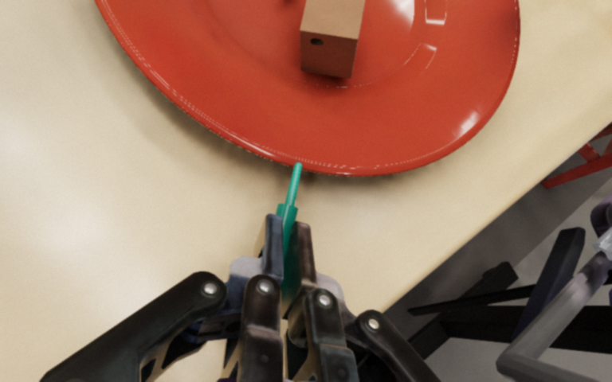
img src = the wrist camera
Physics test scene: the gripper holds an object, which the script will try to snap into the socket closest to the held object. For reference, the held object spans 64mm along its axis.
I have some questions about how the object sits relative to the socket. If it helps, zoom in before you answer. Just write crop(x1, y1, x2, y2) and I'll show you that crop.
crop(220, 0, 490, 270)
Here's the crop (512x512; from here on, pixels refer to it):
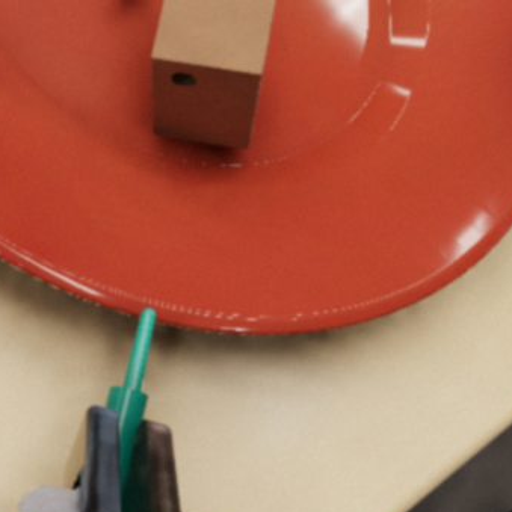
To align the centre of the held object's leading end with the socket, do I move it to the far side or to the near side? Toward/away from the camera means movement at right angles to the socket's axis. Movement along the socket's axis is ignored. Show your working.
Leading end at [150, 309], socket at [183, 79]
Gap along the axis ≈ 64.5 mm
Pushed straight in, it lands at [195, 90]
Its miss has a component of 8.7 px to the far side
Scale that way ≈ 2.31 px/mm
Offset = 8.7 / 2.31 = 3.8 mm
Answer: near side
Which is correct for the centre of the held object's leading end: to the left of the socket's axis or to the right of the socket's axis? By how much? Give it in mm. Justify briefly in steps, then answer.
Leading end at [150, 309], socket at [183, 79]
Gap along the axis ≈ 64.5 mm
Pushed straight in, it lands at [195, 90]
Its miss has a component of 13.7 px right
Scale that way ≈ 3.73 px/mm
Offset = 13.7 / 3.73 = 3.7 mm
Answer: 3.7 mm right
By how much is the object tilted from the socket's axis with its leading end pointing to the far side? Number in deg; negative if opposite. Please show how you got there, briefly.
If it were straight, the object would be seen about 69° from end-on
It's seen about 71° from end-on
Its rear end leans 71 - 69 = 2° to the far side, so its leading end points to the near side
Answer: -2
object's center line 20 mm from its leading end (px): [132, 386]
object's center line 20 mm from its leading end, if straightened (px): [134, 385]
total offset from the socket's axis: 5.3 mm
